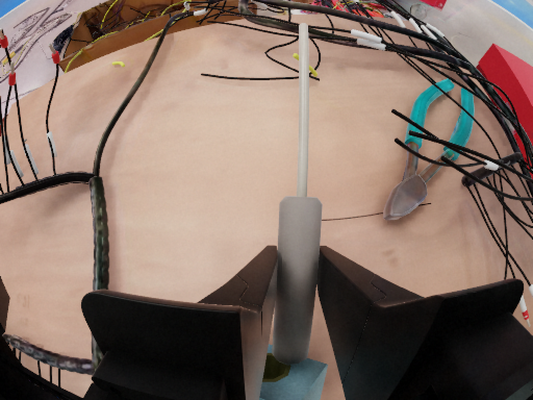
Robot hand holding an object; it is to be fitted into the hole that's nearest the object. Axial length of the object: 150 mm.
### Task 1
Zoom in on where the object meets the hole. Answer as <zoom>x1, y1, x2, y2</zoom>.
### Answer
<zoom>160, 210, 330, 380</zoom>
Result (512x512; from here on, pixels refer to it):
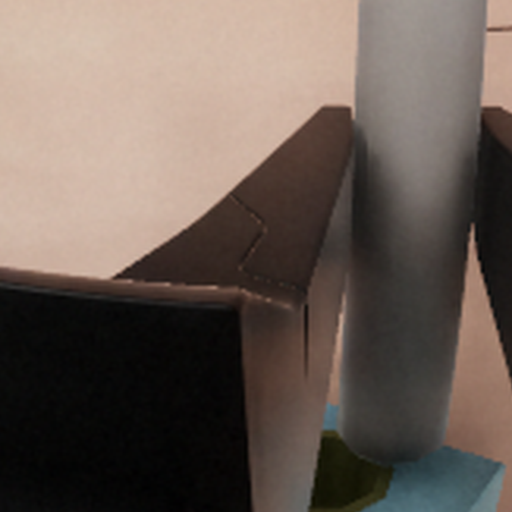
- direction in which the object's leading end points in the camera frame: [-0.04, 1.00, 0.05]
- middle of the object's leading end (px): (391, 441)
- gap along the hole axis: 0 mm
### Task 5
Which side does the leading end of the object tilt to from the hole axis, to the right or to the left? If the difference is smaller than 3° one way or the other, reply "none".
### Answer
none
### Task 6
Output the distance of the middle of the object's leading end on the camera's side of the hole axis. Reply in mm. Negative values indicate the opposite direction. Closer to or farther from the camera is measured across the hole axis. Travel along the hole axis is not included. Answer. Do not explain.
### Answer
-8
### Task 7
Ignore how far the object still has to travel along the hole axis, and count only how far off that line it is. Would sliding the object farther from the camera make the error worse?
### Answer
Yes
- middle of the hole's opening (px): (318, 470)
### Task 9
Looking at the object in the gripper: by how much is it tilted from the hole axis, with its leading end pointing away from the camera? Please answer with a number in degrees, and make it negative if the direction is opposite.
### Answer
1
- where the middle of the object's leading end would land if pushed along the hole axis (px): (391, 443)
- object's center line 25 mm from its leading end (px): (404, 305)
